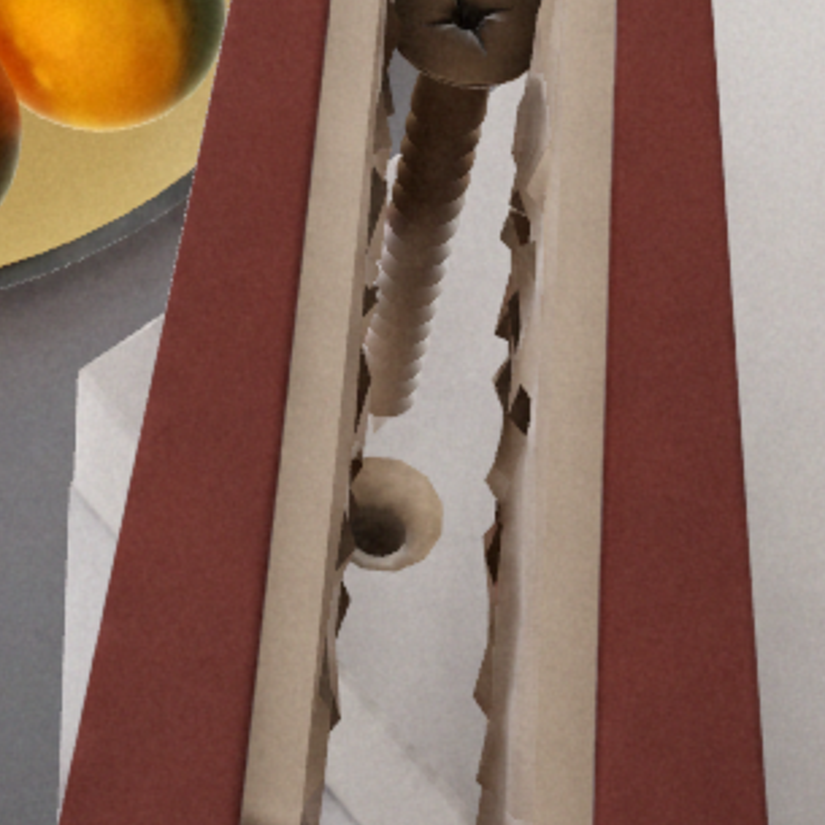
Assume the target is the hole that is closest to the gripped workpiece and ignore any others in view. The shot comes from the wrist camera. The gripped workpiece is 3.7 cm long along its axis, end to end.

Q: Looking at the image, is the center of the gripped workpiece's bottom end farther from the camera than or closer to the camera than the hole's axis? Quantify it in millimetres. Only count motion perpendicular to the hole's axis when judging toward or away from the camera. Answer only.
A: 3.5 mm closer
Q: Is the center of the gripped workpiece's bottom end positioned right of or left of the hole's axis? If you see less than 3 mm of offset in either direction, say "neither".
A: neither
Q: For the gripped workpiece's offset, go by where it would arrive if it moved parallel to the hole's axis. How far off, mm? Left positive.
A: 1.5 mm
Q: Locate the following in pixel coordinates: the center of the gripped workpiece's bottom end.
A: (374, 433)
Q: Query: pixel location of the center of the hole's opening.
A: (381, 513)
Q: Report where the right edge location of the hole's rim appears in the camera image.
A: (433, 526)
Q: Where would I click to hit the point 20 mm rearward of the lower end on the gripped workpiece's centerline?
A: (420, 229)
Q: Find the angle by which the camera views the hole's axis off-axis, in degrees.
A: 29
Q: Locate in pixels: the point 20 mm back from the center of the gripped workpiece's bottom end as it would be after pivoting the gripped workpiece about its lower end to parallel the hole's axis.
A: (420, 228)
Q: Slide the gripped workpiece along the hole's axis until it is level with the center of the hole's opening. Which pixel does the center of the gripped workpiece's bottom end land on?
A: (346, 558)
